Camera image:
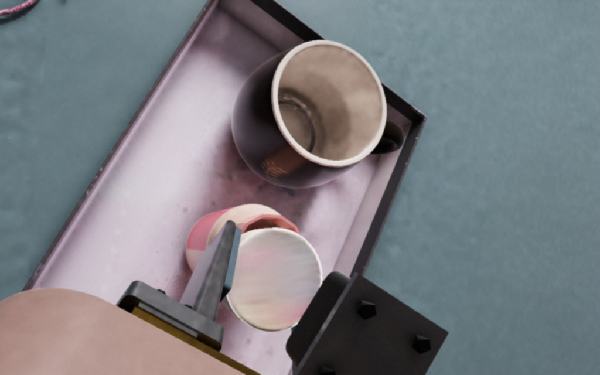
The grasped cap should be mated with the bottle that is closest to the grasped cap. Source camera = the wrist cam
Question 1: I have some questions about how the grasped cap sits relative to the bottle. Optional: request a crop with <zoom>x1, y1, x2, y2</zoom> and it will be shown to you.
<zoom>150, 170, 340, 360</zoom>
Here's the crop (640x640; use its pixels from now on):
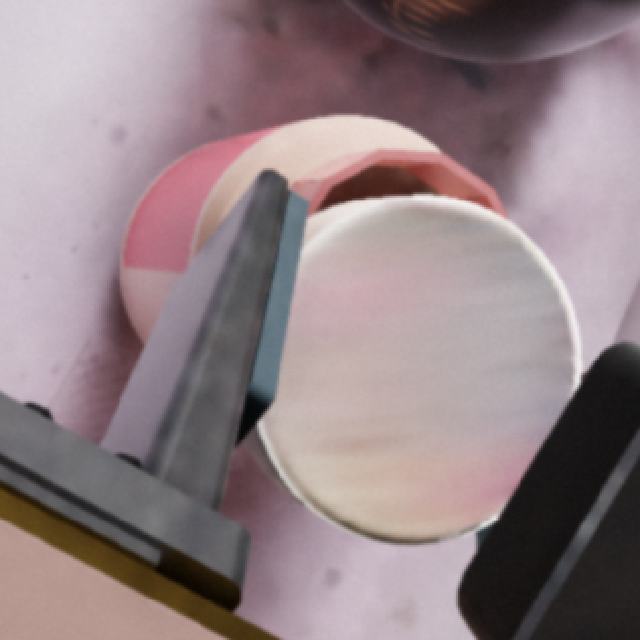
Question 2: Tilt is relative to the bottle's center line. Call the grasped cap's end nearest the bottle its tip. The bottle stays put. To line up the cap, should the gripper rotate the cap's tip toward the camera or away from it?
Rotate the tip 2° toward the camera.
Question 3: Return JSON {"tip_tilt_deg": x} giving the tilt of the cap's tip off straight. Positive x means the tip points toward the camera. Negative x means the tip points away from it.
{"tip_tilt_deg": -2}
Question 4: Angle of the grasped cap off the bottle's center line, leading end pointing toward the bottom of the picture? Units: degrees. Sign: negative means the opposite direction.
0
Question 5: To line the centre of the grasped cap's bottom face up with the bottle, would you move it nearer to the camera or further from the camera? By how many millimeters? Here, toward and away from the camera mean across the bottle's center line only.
6 mm further
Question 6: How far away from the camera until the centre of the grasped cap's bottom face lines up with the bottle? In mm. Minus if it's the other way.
6
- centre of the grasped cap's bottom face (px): (380, 356)
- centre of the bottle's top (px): (407, 275)
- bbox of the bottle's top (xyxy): [285, 149, 520, 402]
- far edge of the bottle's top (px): (521, 292)
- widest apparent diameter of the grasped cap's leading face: 323 px
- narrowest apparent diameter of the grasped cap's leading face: 300 px
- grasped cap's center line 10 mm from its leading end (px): (403, 362)
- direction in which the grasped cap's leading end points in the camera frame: [-0.37, 0.11, 0.92]
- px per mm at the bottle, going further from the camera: 6.8
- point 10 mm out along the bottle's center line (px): (433, 277)
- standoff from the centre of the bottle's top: 10 mm
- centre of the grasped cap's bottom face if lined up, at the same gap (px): (433, 277)
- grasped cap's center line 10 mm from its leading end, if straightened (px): (406, 362)
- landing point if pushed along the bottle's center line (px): (356, 351)
